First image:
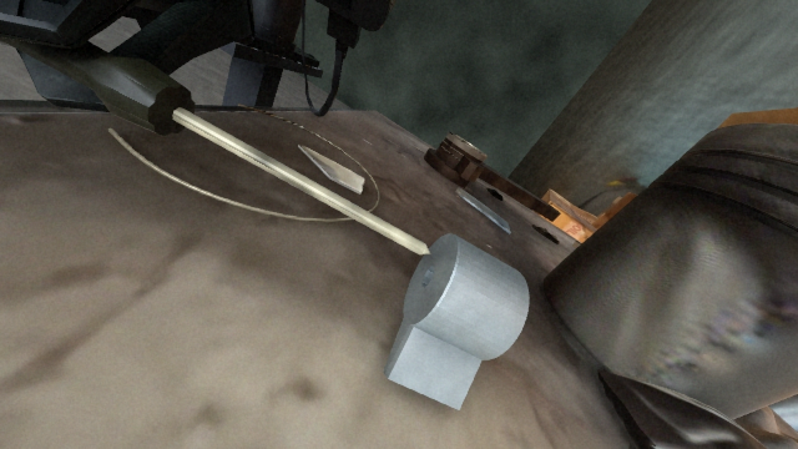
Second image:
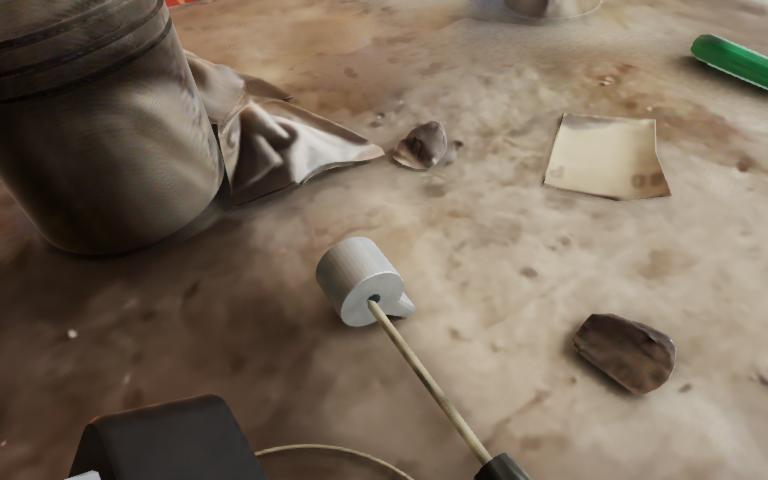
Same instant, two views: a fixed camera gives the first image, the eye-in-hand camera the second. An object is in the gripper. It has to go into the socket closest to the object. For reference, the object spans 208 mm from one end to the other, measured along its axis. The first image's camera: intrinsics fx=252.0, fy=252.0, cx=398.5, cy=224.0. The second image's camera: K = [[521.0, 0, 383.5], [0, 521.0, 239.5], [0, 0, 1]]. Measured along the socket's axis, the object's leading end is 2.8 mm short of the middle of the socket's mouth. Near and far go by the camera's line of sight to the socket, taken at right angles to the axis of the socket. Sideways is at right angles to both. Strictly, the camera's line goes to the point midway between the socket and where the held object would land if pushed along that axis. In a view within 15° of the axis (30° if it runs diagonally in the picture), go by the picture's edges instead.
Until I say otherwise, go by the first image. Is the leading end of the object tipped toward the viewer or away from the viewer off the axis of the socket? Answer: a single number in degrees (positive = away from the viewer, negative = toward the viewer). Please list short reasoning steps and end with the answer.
Leading end at (430, 253)
50 mm back along its center line: (281, 171)
If it were straight, that would be at (281, 172)
The difference has a component of 0.9 px toward the viewer
At about 1.23 px/mm, that's 0.9 / 1.23 = 0.7 mm
Its back end leans asin(0.7 / 50) = 1° that way, so its leading end points away from the viewer
=> 1
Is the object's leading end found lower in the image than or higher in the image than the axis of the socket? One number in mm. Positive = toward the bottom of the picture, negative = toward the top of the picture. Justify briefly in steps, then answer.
Leading end at (430, 253), socket at (428, 276)
Gap along the axis ≈ 2.8 mm
Pushed straight in, it lands at (437, 257)
Its miss has a component of 21.1 px toward the top of the picture
Scale that way ≈ 3.18 px/mm
Offset = 21.1 / 3.18 = 6.6 mm
=> -6.6
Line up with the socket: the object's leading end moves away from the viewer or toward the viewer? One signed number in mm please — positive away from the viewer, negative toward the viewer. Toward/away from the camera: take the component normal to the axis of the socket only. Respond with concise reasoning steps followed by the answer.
The first image: leading end at (430, 253), socket at (428, 276)
The second image: leading end at (368, 300), socket at (373, 300)
Let g be the gap along the axis, d the offset away from the first image's camera, and s the offset downward in the first image
s ≈ -6.6 mm
In the first image it looks 2.5 mm out along the axis: 0.94 g + 0.34 d + 0.01 s = 2.5
In the second image it looks -1.5 mm across the axis (right is positive): -0.97 d + 0.24 s = -1.5
Solving: g = 2.8 mm, d = -0.1 mm
=> 0.1
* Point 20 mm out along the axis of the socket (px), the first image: (372, 246)
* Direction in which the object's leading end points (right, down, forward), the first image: [0.86, 0.48, 0.17]
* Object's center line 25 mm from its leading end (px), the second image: (399, 343)
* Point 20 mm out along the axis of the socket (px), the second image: (397, 333)
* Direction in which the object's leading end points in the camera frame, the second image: [-0.51, -0.59, 0.63]
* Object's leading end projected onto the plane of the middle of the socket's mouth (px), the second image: (364, 295)
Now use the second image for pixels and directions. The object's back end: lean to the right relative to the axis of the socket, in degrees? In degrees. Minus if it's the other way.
1
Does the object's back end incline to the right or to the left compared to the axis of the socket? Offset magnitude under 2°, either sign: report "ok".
ok
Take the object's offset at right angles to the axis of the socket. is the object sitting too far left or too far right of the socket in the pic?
too far left
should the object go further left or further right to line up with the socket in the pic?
further right
